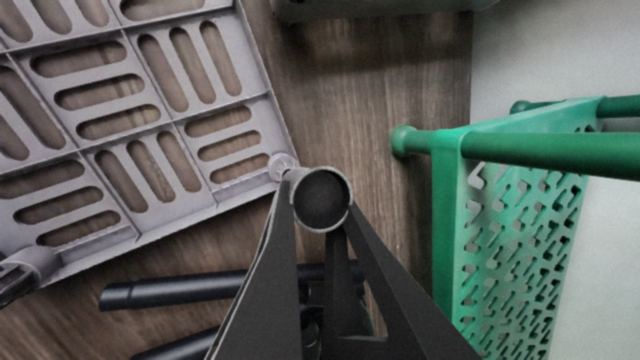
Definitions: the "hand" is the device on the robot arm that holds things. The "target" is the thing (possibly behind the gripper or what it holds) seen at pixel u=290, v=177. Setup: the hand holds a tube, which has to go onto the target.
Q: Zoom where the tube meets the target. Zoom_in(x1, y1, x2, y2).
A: zoom_in(260, 150, 360, 250)
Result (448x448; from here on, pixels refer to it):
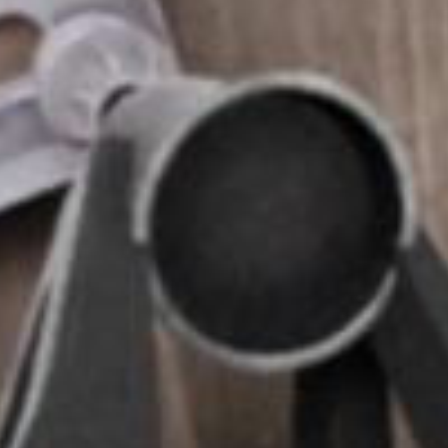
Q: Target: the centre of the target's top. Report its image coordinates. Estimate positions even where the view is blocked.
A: (136, 121)
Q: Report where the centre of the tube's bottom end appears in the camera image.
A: (174, 163)
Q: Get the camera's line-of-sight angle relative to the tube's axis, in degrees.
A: 17
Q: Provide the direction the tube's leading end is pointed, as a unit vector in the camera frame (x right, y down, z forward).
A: [-0.34, -0.11, 0.93]
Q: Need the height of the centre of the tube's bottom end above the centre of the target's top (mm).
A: 24.7
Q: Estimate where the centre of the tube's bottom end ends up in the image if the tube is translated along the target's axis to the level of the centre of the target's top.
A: (138, 122)
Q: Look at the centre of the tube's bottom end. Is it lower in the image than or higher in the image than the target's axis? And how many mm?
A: 0.1 mm lower
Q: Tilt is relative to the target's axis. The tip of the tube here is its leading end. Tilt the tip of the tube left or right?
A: Right
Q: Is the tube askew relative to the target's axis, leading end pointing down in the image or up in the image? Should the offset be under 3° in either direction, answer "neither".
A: Down
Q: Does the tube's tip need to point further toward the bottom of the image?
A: No
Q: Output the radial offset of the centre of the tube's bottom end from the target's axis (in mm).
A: 0.3
